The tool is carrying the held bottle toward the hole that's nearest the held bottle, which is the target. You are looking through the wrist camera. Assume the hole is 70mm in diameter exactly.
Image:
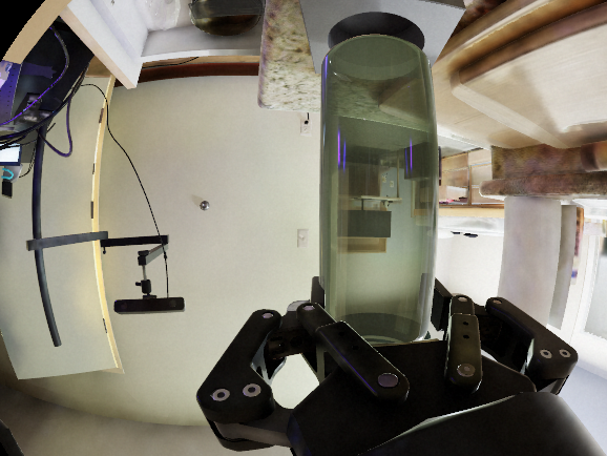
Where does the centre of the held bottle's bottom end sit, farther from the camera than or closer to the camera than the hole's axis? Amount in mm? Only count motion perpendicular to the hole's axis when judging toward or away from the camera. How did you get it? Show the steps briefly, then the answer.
Leading end at [375, 60], hole at [376, 42]
Gap along the axis ≈ 26.6 mm
Pushed straight in, it lands at [373, 31]
Its miss has a component of 11.2 px closer to the camera
Scale that way ≈ 0.82 px/mm
Offset = 11.2 / 0.82 = 13.7 mm
=> Closer, 13.7 mm
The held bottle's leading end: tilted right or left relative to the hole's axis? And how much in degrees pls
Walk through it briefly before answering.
Leading end at [375, 60]
50 mm back along its center line: [378, 129]
If it were straight, that would be at [378, 129]
The difference has a component of 0.4 px right
At about 1.69 px/mm, that's 0.4 / 1.69 = 0.2 mm
Its rear end leans asin(0.2 / 50) = 0° that way
=> 0°
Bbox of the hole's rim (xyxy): [327, 11, 424, 66]
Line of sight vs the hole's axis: 52°
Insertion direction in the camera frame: [0.02, -0.99, -0.13]
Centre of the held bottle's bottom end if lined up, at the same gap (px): [377, 71]
